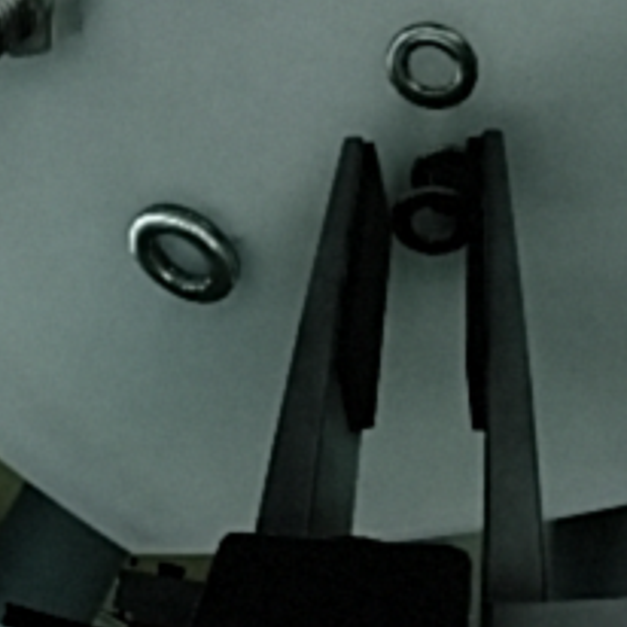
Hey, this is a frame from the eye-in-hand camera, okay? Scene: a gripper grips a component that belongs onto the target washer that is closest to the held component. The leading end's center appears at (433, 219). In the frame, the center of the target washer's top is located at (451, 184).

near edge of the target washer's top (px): (463, 151)
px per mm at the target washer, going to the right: 4.4
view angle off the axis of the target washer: 39°
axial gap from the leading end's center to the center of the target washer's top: 4.3 mm
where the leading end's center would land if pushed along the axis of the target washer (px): (437, 207)
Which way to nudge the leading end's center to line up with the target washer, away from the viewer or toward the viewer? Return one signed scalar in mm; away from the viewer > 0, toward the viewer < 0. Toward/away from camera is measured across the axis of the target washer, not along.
-8.1
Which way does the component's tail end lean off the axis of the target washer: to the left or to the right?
right
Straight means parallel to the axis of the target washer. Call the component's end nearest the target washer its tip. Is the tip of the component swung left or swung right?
It's swung left.
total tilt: 11°
